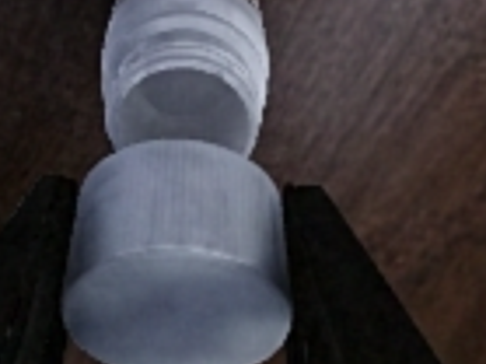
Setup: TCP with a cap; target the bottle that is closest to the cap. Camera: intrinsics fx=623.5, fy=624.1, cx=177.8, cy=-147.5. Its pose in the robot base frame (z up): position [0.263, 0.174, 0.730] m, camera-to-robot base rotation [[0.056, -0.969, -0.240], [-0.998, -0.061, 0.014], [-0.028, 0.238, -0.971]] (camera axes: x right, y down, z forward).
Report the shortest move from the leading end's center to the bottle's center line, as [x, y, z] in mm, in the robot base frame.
[3.0, 0.0, 0.0]

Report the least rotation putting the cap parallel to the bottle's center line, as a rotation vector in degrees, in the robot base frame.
[0, 12, 0]

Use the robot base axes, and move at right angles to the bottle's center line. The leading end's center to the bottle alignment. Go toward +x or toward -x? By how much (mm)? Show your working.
Move to the right ≈ 0.1 mm, along [0.03, -1.00, 0.00]
Move away from the viewer ≈ -3.0 mm, along [-1.00, -0.03, 0.00]
x: 0.1 × 0.03 + -3.0 × -1.0 = 3.0 mm
=> +x, 3.0 mm

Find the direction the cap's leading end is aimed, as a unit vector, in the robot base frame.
[0.21, 0.01, -0.98]

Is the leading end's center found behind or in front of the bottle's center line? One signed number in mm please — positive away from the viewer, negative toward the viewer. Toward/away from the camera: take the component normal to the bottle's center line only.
3.0

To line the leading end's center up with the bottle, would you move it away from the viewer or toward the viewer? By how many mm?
Toward, 3.0 mm

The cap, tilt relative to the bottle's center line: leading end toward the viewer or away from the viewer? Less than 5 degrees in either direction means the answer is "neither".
Toward

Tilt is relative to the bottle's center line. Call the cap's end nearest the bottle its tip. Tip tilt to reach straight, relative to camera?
12° away from the camera.

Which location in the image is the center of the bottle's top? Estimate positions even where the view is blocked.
(182, 127)

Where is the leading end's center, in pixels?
(179, 208)

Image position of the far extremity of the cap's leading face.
(177, 269)

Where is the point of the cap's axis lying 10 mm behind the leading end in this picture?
(177, 280)

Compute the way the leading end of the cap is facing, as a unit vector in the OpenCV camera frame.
[0.03, -0.44, 0.90]

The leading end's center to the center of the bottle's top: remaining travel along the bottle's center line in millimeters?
13.8 mm

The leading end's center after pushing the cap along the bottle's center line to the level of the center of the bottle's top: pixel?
(181, 142)

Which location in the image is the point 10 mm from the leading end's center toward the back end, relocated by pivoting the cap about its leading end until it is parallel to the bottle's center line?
(177, 269)
